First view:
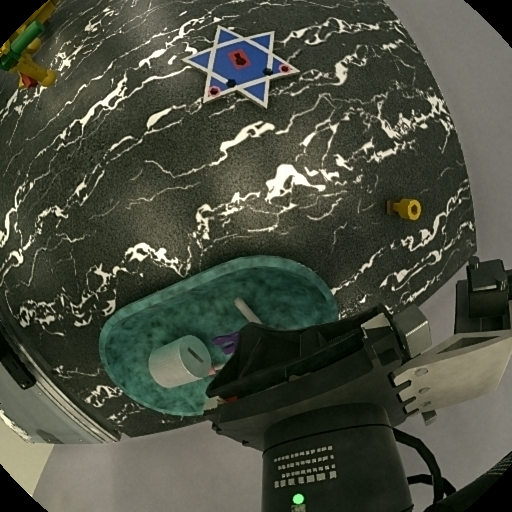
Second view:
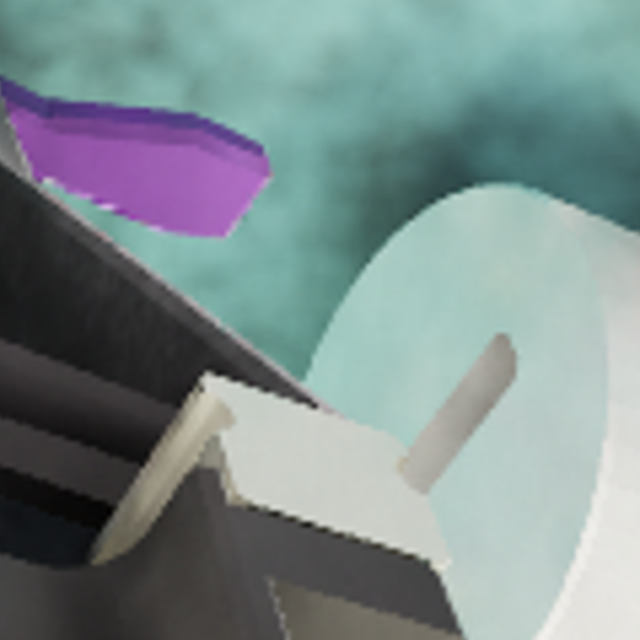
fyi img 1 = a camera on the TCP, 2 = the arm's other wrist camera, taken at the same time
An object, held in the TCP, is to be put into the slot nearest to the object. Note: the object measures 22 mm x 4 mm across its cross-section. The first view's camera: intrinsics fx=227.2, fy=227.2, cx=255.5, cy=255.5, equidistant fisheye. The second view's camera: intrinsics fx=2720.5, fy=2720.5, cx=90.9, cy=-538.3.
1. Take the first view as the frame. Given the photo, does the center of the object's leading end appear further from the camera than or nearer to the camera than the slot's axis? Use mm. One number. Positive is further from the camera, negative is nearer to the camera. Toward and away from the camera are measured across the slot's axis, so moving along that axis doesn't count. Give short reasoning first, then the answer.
The first view: leading end at (218, 347), slot at (196, 356)
The second view: leading end at (195, 271), slot at (428, 456)
Let g be the gap along the axis, d the offset away from the first view's camera, and s the offset downward in the first view
s ≈ 0.3 mm
In the first view it looks 21.8 mm out along the axis: 0.78 g + 0.63 d = 21.8
In the second view it looks -6.4 mm across the axis (down is positive): -0.93 d - 0.36 s = -6.4
Solving: g = 22.5 mm, d = 6.8 mm
=> 6.8
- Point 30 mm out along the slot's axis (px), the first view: (221, 345)
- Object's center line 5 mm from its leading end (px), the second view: (139, 246)
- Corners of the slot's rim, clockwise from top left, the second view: (503, 323), (523, 369), (354, 588), (339, 539)
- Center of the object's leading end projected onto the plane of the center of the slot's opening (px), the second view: (440, 367)
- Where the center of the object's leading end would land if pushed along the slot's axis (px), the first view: (200, 354)

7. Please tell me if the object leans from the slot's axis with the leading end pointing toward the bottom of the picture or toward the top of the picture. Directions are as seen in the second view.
Down
